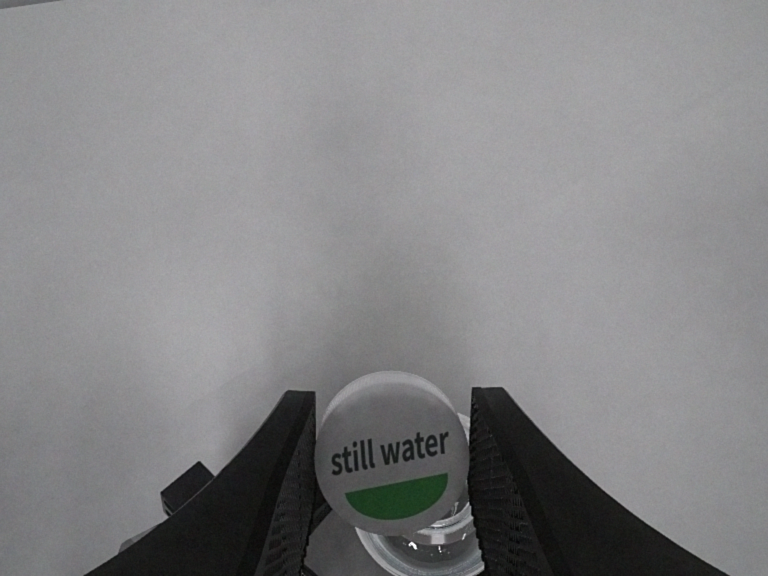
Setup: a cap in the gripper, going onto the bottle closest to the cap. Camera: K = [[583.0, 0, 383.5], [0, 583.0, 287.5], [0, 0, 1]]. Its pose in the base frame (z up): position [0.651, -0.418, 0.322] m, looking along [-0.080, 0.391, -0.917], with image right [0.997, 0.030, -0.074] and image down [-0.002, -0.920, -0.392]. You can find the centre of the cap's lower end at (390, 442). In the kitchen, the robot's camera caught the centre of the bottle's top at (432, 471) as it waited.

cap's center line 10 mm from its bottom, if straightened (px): (387, 435)
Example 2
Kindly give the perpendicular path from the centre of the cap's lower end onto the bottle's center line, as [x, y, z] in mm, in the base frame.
[9.1, -4.3, 0.0]
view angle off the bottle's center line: 6°
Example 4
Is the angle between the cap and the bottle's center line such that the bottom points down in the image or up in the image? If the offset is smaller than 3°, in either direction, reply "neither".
up
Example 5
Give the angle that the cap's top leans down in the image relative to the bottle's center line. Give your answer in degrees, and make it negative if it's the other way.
+26
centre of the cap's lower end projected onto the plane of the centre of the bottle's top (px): (394, 451)
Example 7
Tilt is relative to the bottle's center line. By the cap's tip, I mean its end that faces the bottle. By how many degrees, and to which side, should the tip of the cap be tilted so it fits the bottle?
5° to the right
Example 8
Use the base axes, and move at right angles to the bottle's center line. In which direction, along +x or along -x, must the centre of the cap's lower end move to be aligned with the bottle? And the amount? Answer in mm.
+x, 9.1 mm
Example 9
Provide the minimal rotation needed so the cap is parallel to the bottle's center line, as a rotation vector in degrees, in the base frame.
[-26, -6, 0]
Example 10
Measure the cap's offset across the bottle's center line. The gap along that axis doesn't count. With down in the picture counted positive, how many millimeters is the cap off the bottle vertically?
-4.5 mm
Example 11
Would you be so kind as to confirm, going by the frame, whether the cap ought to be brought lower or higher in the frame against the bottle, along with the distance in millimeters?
Lower, 4.5 mm
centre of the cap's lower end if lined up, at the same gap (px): (432, 463)
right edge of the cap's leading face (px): (463, 439)
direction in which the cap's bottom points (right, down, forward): [-0.02, -0.04, 1.00]
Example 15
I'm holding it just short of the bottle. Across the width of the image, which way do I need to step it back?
To the right.
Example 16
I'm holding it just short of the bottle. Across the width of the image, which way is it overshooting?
To the left.
